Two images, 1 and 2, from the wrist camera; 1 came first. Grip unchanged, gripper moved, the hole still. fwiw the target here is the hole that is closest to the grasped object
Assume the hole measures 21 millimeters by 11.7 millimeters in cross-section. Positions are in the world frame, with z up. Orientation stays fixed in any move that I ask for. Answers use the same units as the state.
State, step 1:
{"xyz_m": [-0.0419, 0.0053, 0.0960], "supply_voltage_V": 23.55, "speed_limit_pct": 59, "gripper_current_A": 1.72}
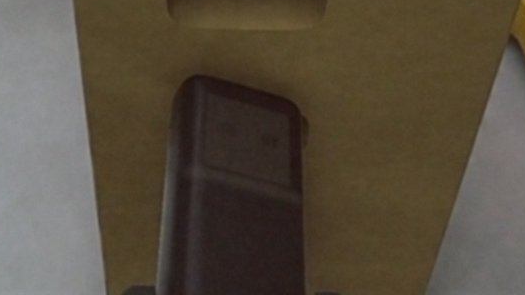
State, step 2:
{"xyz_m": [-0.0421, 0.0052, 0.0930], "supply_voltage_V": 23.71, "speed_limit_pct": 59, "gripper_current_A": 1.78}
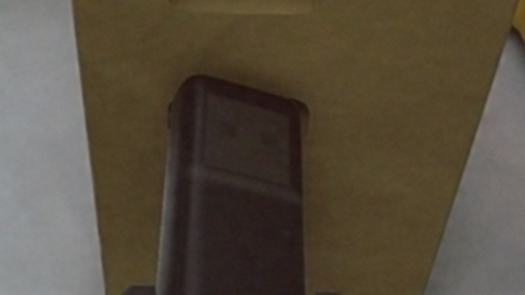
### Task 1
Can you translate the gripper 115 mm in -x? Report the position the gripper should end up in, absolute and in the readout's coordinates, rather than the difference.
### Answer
[-0.1571, 0.0052, 0.0930]
